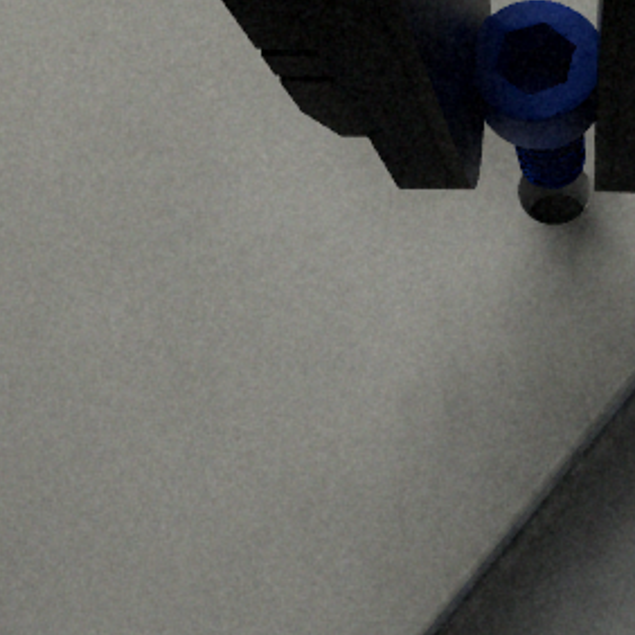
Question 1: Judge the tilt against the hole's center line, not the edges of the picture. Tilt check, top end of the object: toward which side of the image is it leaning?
Left

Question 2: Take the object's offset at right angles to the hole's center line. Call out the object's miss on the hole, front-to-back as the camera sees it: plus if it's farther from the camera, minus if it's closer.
+2.0 mm

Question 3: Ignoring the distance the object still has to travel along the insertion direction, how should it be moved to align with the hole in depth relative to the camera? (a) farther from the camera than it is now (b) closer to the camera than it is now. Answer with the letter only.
b

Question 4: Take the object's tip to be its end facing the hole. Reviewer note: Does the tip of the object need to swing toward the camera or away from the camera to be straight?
The tip needs to swing 3° toward the camera.

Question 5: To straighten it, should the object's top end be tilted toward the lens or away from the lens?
Away from the lens, 3 degrees.
